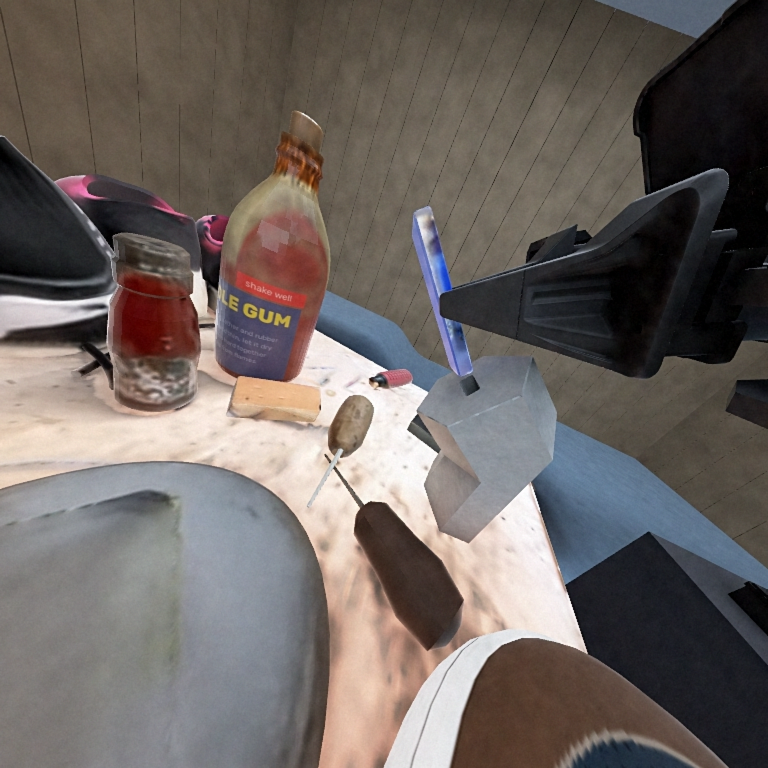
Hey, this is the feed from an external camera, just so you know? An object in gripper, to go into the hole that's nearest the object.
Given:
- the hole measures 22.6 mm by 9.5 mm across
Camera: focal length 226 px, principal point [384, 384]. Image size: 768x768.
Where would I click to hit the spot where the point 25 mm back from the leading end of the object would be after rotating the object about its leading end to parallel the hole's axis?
[441, 334]
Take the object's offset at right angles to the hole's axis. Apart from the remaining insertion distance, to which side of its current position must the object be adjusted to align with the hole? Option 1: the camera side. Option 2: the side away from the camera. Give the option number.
1
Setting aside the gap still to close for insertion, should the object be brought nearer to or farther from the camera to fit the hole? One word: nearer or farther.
nearer
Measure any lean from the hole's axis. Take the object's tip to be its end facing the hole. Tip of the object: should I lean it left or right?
Right.
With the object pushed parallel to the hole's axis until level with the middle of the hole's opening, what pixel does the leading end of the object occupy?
[467, 381]
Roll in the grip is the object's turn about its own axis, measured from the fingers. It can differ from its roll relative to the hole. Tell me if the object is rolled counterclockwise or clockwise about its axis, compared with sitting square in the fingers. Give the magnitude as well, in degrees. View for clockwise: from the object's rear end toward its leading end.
9.9 degrees counterclockwise
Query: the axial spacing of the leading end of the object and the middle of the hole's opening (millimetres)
8.5
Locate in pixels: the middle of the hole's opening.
[468, 385]
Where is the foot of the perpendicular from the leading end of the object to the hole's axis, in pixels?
[462, 373]
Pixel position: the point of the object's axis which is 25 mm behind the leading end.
[450, 330]
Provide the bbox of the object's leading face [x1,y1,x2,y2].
[451, 363, 472, 377]
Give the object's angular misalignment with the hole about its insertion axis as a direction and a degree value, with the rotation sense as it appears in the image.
anticlockwise 8.1 deg
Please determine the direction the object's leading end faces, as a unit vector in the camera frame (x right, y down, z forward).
[0.36, 0.88, 0.32]
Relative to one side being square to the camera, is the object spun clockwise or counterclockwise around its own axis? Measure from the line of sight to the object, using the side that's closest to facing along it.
Counterclockwise
